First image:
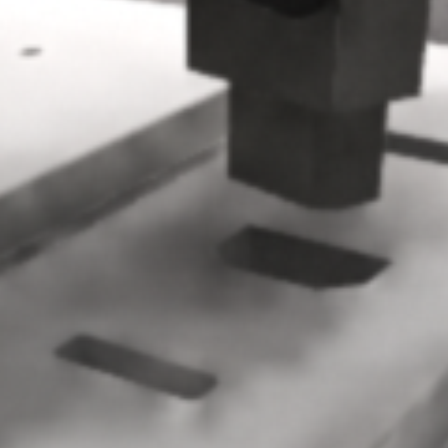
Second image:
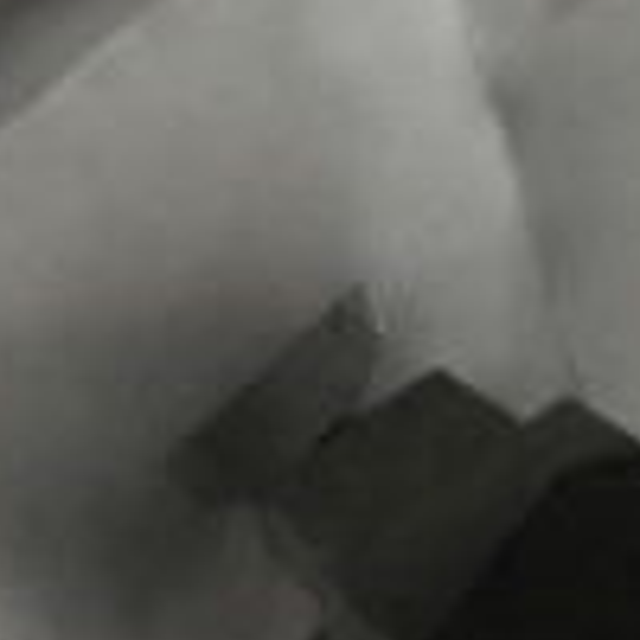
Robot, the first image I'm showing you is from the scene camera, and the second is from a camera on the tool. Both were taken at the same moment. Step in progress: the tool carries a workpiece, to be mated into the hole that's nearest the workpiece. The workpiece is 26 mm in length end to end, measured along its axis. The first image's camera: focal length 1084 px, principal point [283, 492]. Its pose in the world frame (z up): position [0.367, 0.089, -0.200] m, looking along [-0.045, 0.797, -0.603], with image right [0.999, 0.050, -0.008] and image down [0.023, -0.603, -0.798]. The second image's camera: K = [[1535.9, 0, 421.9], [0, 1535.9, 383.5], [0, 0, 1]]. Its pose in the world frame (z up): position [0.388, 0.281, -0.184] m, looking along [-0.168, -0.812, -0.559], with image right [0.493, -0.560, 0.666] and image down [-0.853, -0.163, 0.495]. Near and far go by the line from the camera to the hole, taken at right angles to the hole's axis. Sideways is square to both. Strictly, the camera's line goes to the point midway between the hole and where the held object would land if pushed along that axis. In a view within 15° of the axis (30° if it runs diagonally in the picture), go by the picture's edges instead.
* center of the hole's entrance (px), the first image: [295, 258]
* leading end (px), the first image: [295, 185]
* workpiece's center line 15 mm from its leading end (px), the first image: [303, 31]
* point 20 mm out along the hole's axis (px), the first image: [295, 66]
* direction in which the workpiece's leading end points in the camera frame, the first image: [-0.04, 0.84, 0.55]
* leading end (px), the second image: [355, 468]
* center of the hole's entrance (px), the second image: [287, 410]
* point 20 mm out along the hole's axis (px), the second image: [480, 569]
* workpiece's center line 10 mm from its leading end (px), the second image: [452, 543]
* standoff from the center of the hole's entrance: 8 mm
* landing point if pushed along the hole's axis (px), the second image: [283, 409]
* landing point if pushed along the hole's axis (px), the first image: [295, 256]

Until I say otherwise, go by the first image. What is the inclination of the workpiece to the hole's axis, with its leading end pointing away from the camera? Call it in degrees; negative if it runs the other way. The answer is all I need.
-4

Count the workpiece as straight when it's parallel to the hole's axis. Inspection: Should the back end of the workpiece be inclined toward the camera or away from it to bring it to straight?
The back end should be inclined 4° toward the camera.

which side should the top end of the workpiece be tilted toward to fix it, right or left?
left

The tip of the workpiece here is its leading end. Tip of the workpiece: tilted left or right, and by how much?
Left by 3°
